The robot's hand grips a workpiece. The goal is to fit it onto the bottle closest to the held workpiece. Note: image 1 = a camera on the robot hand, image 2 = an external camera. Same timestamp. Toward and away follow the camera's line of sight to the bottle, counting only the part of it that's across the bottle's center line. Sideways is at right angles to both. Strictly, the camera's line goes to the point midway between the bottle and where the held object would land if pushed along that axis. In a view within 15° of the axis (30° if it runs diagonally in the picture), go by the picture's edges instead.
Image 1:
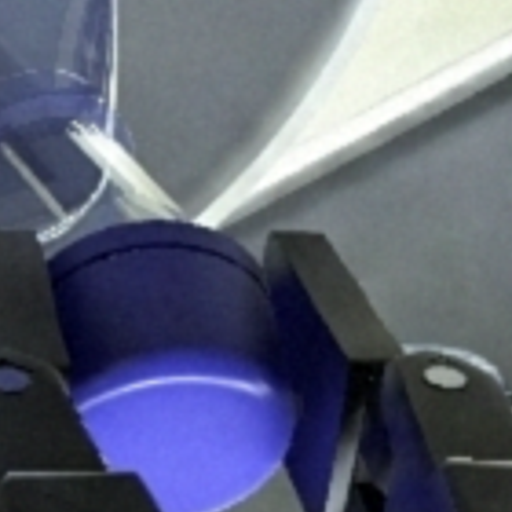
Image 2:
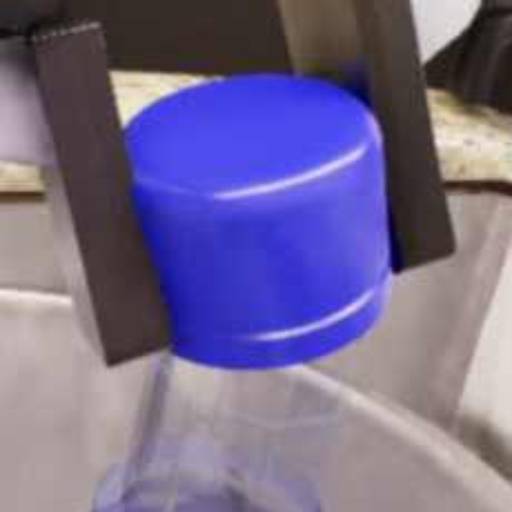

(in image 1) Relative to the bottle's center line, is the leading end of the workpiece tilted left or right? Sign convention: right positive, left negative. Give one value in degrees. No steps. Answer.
21

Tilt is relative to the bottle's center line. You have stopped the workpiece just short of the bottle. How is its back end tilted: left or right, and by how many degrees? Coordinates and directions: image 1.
Left, 21°
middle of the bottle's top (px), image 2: (252, 372)
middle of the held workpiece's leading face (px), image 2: (260, 286)
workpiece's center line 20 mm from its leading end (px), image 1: (164, 438)
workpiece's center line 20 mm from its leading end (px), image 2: (243, 142)
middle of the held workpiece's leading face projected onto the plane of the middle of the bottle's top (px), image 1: (103, 267)

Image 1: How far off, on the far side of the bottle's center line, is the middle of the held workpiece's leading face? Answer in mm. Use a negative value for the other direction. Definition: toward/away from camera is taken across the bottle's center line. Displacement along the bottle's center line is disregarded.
-2
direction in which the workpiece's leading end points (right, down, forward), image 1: [0.01, -0.63, 0.78]
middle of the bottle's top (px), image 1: (107, 277)
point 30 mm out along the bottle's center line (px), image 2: (309, 143)
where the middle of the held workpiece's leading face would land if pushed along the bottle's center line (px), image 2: (241, 364)
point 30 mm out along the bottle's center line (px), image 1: (228, 423)
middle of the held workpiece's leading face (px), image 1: (144, 316)

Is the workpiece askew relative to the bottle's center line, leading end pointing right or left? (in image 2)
right
